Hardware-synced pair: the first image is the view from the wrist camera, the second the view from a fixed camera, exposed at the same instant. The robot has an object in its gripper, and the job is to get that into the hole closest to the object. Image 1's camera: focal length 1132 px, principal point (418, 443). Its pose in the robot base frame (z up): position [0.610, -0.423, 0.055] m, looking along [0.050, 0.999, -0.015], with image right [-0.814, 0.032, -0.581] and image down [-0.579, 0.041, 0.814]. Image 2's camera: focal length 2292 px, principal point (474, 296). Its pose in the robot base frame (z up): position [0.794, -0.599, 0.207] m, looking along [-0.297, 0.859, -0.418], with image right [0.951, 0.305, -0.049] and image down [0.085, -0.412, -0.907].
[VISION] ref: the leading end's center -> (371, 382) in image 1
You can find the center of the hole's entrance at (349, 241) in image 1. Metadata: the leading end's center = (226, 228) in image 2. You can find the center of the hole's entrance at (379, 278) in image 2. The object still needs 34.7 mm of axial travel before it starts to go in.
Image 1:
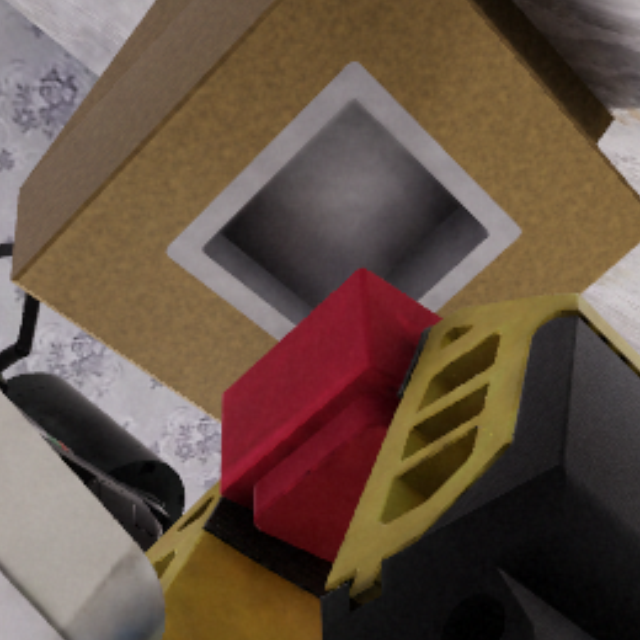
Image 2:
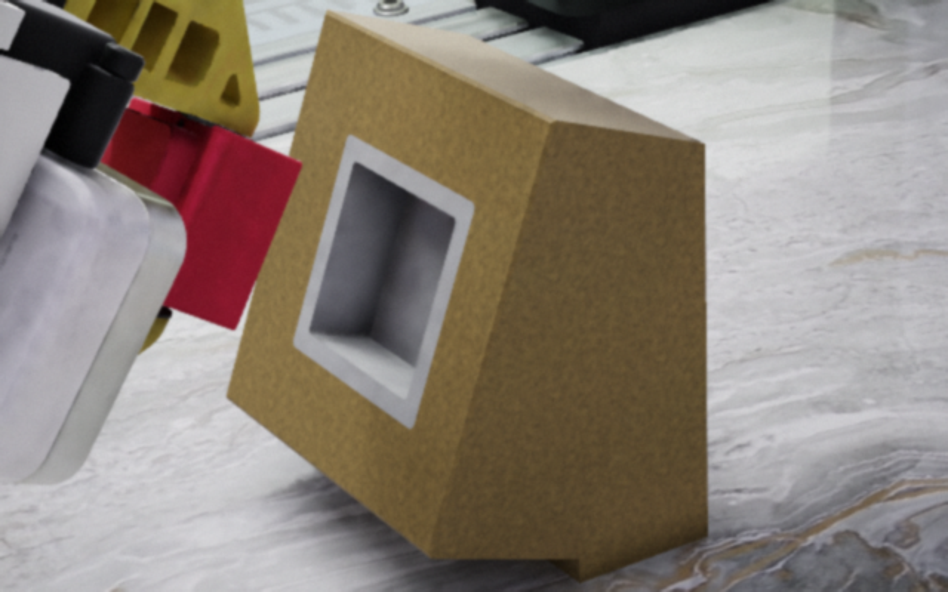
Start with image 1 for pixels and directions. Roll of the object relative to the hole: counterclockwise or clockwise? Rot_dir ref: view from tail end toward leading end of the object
counterclockwise
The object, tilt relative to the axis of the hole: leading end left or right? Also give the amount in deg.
right, 10°
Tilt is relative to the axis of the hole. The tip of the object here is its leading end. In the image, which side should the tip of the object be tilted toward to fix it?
Left
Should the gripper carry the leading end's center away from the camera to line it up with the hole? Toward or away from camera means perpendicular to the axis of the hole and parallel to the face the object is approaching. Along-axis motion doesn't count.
no
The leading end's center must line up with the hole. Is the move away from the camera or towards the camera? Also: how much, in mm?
towards, 4 mm
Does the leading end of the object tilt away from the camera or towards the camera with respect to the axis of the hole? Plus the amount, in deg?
towards, 8°
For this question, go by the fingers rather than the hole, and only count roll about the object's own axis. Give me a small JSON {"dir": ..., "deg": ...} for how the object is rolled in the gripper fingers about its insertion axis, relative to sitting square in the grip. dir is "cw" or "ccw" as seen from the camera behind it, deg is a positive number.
{"dir": "ccw", "deg": 6}
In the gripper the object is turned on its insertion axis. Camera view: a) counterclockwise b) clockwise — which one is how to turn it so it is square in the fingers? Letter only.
b
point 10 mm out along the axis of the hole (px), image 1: (361, 269)
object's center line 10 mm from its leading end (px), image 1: (375, 432)
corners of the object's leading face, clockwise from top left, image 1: (219, 395), (361, 264), (520, 369), (378, 478)
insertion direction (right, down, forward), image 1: [-0.23, -0.59, 0.77]
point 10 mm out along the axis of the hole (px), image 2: (335, 273)
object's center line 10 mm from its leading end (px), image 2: (180, 210)
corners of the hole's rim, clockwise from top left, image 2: (354, 160), (456, 218), (405, 401), (308, 332)
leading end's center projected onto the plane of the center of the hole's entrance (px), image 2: (383, 245)
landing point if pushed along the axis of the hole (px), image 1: (331, 270)
